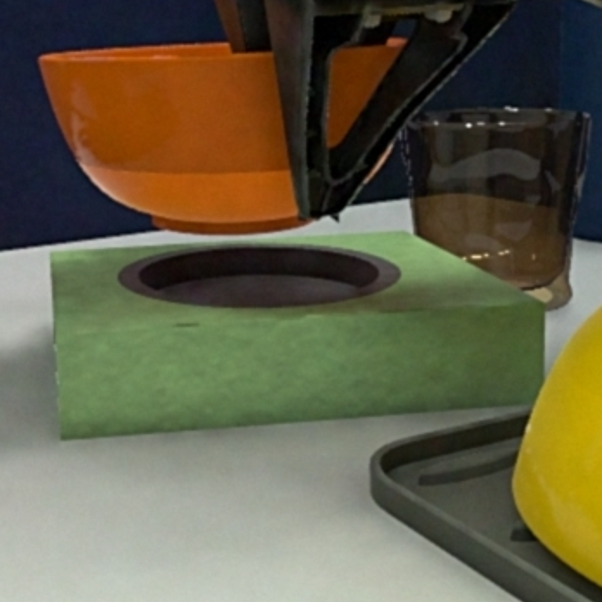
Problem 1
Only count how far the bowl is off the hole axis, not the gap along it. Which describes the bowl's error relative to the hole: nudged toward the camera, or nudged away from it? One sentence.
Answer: It's nudged toward the camera.

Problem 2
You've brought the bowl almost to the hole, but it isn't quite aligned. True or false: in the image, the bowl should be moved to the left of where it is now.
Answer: False

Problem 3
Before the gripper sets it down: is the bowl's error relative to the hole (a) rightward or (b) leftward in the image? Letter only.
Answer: b

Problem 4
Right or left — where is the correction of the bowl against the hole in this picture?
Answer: Right
